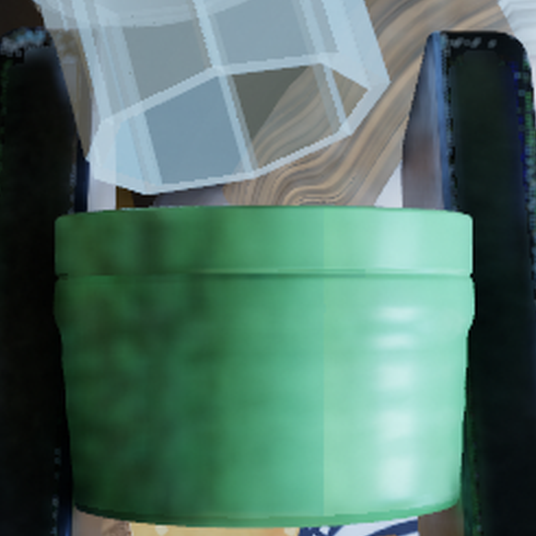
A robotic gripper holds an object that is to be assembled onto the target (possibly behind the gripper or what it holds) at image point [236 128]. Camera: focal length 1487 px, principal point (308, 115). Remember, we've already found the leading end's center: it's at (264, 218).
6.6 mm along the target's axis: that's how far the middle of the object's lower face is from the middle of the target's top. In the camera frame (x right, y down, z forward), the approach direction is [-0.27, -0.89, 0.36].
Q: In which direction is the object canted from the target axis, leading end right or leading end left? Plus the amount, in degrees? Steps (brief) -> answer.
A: Leading end at (264, 218)
10 mm back along its center line: (264, 379)
If it were straight, that would be at (307, 370)
The difference has a component of 44.2 px left
At about 16.36 px/mm, that's 44.2 / 16.36 = 2.7 mm
Its tail end leans asin(2.7 / 10) = 16° that way, so its leading end points right
Final answer: right, 16°

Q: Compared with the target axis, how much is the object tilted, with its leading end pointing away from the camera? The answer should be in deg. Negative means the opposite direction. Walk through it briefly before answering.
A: If it were straight, the object would be seen about 72° from end-on
It's seen about 87° from end-on
Its tail end leans 87 - 72 = 15° farther from the camera, so its leading end points closer to the camera
Final answer: -15

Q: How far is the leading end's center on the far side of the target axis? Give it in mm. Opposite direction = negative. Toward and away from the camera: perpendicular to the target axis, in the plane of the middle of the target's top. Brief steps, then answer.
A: Leading end at (264, 218), target at (236, 128)
Gap along the axis ≈ 6.6 mm
Pushed straight on, it lands at (237, 124)
Its miss has a component of 3.2 px closer to the camera
Scale that way ≈ 5.64 px/mm
Offset = 3.2 / 5.64 = 0.6 mm
Final answer: -0.6

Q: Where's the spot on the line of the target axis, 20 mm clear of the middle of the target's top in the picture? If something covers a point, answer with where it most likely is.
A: (320, 426)

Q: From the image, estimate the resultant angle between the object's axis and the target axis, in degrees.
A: 21°
